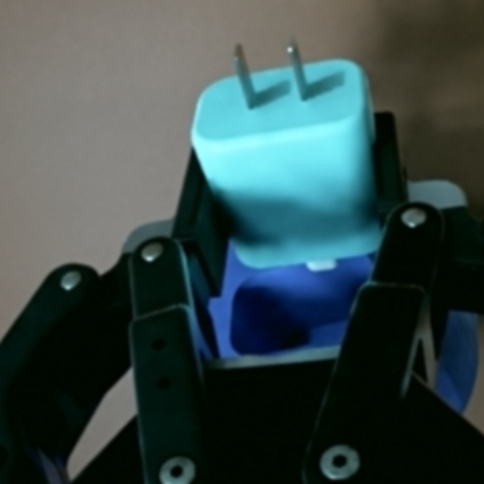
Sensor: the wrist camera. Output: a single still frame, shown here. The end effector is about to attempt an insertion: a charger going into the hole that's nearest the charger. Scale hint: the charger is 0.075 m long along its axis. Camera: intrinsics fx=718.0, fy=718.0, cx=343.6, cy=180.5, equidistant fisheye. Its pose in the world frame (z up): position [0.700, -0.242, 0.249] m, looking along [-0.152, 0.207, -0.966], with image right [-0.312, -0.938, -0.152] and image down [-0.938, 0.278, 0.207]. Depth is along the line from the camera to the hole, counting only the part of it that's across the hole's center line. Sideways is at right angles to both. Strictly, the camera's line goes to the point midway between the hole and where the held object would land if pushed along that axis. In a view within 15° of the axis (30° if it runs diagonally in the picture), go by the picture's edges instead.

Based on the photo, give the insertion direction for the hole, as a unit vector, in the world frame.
[-0.84, 0.00, -0.54]
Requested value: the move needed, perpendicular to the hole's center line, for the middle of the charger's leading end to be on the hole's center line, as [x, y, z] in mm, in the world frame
[-5.5, 8.3, 8.7]
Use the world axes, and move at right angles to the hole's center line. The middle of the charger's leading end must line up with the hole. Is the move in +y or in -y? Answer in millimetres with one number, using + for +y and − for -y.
8
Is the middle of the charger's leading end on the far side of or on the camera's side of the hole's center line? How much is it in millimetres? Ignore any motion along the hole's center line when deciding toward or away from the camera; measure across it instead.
Far side, 6 mm
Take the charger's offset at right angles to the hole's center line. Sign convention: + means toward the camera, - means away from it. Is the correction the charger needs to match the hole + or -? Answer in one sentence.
The correction is +.
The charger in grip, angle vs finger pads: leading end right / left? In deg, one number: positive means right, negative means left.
0
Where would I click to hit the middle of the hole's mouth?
(299, 302)
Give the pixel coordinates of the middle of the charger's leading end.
(324, 264)
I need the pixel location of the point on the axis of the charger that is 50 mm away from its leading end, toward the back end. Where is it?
(287, 130)
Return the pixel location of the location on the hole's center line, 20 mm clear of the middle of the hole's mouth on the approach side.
(270, 259)
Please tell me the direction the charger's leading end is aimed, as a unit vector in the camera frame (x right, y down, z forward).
[0.16, 0.74, 0.66]
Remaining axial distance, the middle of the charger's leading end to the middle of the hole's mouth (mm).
1 mm
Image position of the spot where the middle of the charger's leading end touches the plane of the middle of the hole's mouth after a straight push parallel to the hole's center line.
(326, 267)
